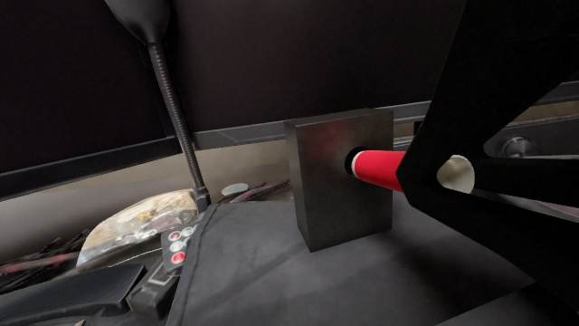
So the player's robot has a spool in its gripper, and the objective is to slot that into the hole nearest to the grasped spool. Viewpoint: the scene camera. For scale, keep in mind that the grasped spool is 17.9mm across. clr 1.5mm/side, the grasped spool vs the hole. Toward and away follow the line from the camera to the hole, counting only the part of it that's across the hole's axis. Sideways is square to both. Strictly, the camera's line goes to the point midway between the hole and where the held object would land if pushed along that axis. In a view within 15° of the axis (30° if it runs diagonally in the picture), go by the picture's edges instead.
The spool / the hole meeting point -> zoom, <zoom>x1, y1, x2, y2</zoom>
<zoom>330, 80, 500, 250</zoom>
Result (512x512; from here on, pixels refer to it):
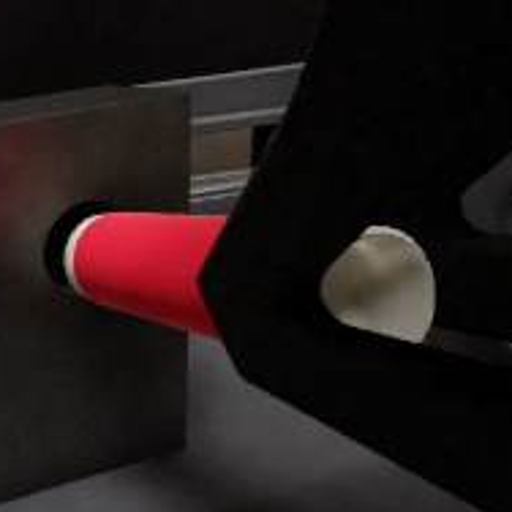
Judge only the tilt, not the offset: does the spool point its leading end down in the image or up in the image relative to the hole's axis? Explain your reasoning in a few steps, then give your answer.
Leading end at [103, 257]
50 mm back along its center line: [320, 293]
If it were straight, that would be at [327, 367]
The difference has a component of 63.3 px up in the image
At about 8.32 px/mm, that's 63.3 / 8.32 = 7.6 mm
Its tail end leans asin(7.6 / 50) = 9° that way, so its leading end points down in the image
Final answer: down
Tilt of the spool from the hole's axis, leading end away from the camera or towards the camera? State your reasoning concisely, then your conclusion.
Leading end at [103, 257]
50 mm back along its center line: [320, 293]
If it were straight, that would be at [327, 367]
The difference has a component of 37.0 px towards the camera
At about 5.94 px/mm, that's 37.0 / 5.94 = 6.2 mm
Its tail end leans asin(6.2 / 50) = 7° that way, so its leading end points away from the camera
Final answer: away
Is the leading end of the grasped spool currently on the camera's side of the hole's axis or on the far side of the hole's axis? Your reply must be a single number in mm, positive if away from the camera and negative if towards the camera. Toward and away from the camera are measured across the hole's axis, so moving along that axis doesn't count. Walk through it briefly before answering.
Leading end at [103, 257], hole at [88, 248]
Gap along the axis ≈ 10.0 mm
Pushed straight in, it lands at [76, 244]
Its miss has a component of 12.7 px towards the camera
Scale that way ≈ 4.06 px/mm
Offset = 12.7 / 4.06 = 3.1 mm
Final answer: -3.1
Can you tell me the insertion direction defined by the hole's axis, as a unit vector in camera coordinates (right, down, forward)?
[-0.24, -0.26, 0.94]
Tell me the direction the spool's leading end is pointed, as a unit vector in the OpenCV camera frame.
[-0.19, -0.08, 0.98]
